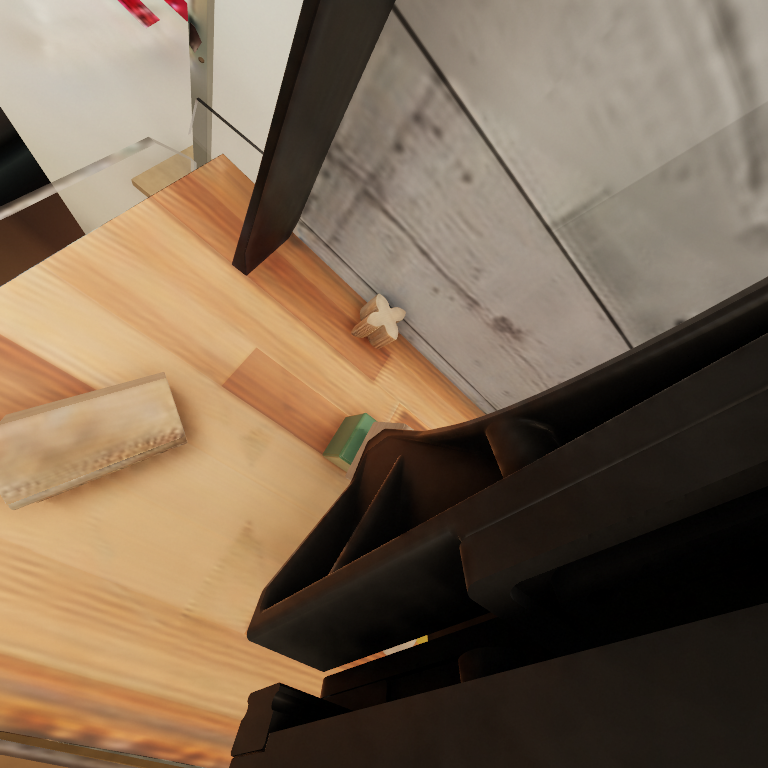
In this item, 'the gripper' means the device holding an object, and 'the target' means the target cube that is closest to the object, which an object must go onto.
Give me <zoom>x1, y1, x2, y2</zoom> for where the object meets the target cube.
<zoom>290, 390, 440, 540</zoom>
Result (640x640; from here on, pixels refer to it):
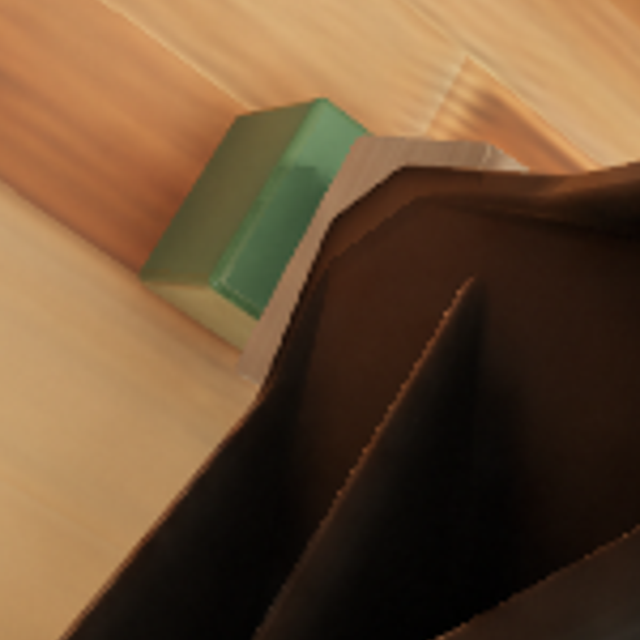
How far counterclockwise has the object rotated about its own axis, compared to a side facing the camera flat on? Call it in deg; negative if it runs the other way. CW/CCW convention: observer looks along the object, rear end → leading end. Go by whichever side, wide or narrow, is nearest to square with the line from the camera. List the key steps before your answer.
Across its leading end, its midline runs from (337,428) to (453,194)
Square to the camera, that would run from (357,435) to (435,185)
So it's rolled about 10° clockwise
Answer: -10
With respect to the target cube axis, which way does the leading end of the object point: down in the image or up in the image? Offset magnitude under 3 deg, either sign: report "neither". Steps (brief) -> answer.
Leading end at (397,307)
10 mm back along its center line: (440,322)
If it were straight, that would be at (444,312)
The difference has a component of 9.6 px down in the image
At about 9.54 px/mm, that's 9.6 / 9.54 = 1.0 mm
Its rear end leans asin(1.0 / 10) = 6° that way, so its leading end points up in the image
Answer: up
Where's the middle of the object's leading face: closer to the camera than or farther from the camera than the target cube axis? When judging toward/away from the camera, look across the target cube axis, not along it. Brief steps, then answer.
Leading end at (397,307), target cube at (349,243)
Gap along the axis ≈ 21.1 mm
Pushed straight on, it lands at (314,298)
Its miss has a component of 31.1 px closer to the camera
Scale that way ≈ 6.73 px/mm
Offset = 31.1 / 6.73 = 4.6 mm
Answer: closer
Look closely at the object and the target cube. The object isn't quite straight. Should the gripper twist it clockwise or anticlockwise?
clockwise
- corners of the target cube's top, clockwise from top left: (323,90), (473,207), (375,400), (207,285)
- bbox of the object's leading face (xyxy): [230, 132, 542, 481]
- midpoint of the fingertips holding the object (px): (475,277)
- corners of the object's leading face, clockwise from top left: (357,132), (542,253), (437,481), (230,370)
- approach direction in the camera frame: [-0.51, 0.17, 0.84]
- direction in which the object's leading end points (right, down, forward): [-0.47, 0.08, 0.88]
